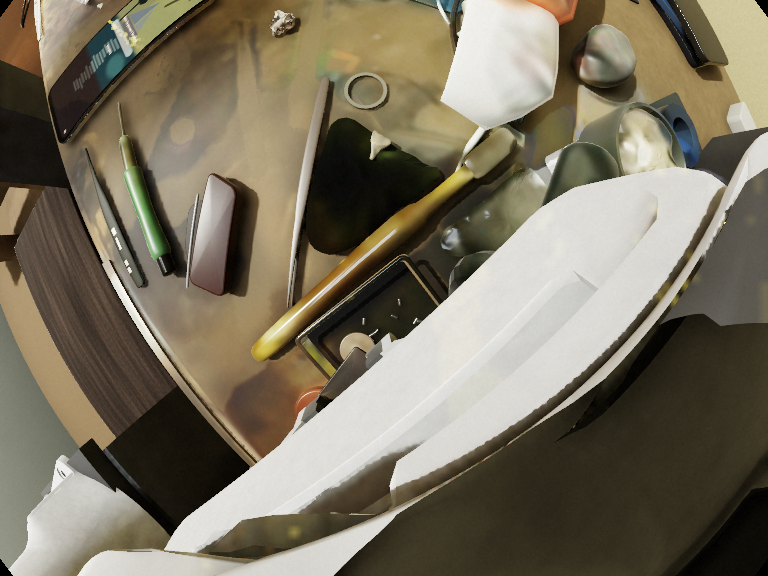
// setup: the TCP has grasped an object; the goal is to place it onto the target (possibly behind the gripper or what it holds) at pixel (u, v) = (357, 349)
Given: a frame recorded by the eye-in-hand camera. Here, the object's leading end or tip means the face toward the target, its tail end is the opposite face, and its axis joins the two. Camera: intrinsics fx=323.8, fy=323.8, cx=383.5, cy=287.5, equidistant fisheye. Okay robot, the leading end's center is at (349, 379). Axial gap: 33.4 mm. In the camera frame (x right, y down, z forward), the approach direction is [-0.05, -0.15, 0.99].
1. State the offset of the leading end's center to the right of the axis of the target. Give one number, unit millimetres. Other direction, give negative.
-3
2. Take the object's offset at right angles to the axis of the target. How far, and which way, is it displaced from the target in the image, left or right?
3 mm left
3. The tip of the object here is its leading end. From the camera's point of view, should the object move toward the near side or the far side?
Toward the near side.
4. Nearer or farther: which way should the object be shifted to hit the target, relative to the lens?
Nearer
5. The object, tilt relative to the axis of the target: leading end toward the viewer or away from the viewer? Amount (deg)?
0 degrees
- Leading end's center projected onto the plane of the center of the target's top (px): (352, 354)
